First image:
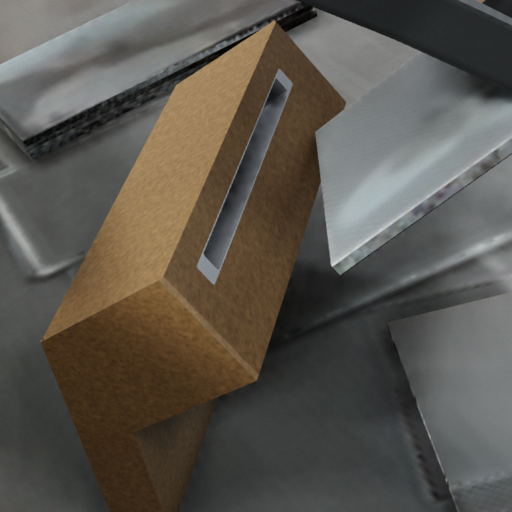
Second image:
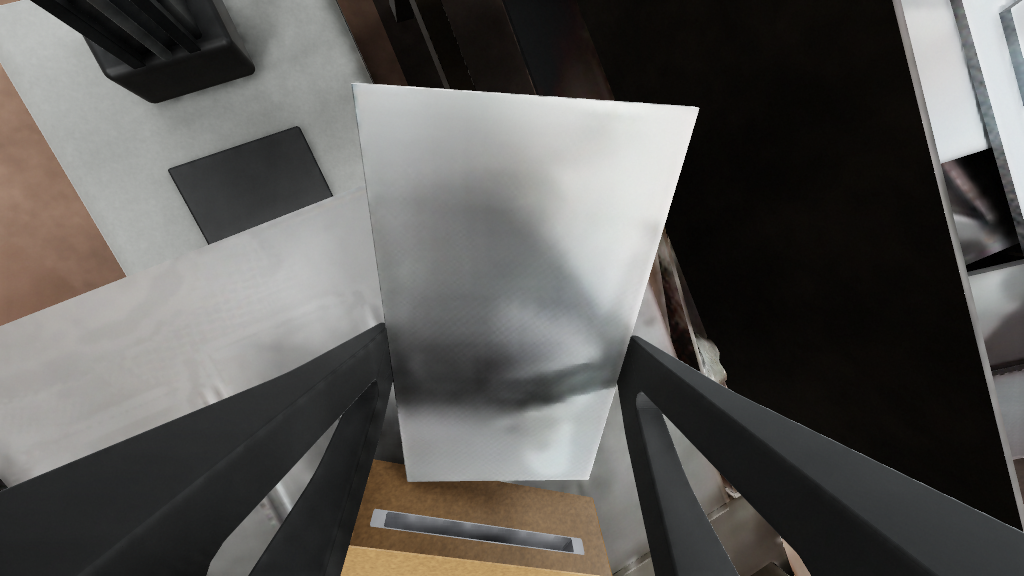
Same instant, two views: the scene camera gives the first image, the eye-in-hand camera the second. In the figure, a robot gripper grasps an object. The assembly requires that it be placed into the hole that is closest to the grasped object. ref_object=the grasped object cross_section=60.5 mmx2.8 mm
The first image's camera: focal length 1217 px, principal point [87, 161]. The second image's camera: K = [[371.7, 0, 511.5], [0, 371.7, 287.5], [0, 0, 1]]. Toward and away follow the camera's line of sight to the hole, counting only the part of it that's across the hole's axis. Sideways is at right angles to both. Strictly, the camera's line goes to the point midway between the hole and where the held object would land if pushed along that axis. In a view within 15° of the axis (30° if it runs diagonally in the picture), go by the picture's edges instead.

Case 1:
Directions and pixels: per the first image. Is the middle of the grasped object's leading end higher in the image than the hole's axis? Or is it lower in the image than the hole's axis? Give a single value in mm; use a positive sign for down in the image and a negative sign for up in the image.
13
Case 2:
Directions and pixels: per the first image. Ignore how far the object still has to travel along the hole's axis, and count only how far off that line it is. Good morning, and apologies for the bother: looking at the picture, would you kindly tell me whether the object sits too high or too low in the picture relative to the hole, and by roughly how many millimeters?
Too low, by 13 mm
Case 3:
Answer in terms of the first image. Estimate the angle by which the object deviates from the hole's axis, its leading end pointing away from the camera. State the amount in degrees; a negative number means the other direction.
-15
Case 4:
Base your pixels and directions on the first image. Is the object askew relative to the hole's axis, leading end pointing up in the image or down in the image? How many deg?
Down, 8 deg
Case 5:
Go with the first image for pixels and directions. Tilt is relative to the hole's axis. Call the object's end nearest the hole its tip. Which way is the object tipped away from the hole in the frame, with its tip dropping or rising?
dropping
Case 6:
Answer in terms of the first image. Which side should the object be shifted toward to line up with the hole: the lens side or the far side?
the lens side
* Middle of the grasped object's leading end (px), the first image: [326, 195]
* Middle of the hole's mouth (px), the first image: [250, 165]
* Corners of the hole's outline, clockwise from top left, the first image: [275, 77], [288, 92], [218, 270], [203, 254]
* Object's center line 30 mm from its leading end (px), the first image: [450, 103]
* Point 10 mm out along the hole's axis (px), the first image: [287, 143]
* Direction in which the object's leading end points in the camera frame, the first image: [-0.71, 0.60, 0.37]
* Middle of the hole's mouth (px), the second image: [484, 532]
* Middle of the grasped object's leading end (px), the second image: [499, 476]
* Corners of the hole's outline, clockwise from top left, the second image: [387, 511], [571, 538], [574, 552], [383, 527]
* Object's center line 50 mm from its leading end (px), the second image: [508, 366]
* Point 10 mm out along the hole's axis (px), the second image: [495, 515]
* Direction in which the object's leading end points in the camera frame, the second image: [-0.07, 0.85, 0.52]
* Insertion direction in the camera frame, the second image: [-0.36, 0.82, 0.45]
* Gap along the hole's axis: 10 mm
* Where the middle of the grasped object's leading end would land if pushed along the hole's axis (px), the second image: [489, 493]
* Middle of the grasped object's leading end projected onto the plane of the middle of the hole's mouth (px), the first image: [289, 215]
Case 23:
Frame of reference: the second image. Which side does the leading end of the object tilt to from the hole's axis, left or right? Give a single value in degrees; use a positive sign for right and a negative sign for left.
14
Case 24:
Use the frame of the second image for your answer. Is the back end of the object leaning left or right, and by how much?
Left, 14°
